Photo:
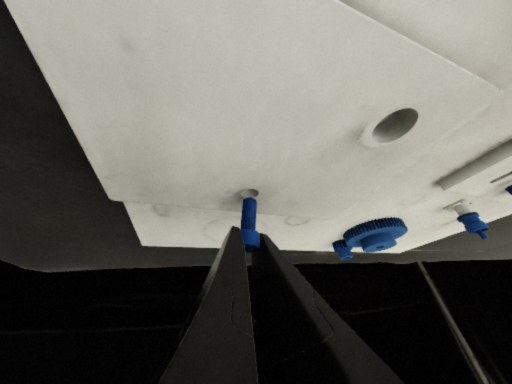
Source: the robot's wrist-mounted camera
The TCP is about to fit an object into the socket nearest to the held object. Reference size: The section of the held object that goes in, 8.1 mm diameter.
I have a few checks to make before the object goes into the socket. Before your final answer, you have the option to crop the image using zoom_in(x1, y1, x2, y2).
zoom_in(200, 170, 300, 270)
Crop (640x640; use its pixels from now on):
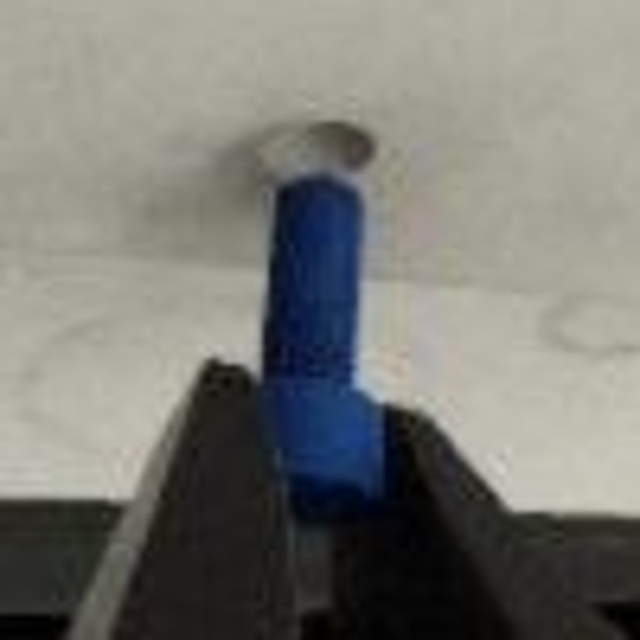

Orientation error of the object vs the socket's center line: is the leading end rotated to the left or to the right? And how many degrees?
7° right

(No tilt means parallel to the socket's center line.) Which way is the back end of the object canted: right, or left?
It's canted left.

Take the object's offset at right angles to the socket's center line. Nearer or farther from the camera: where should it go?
nearer
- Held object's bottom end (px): [319, 200]
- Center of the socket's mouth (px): [326, 152]
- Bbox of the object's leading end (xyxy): [274, 175, 364, 223]
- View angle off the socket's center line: 55°
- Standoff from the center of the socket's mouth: 4 mm
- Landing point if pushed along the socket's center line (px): [316, 163]
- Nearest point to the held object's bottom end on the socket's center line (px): [329, 189]
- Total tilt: 7°
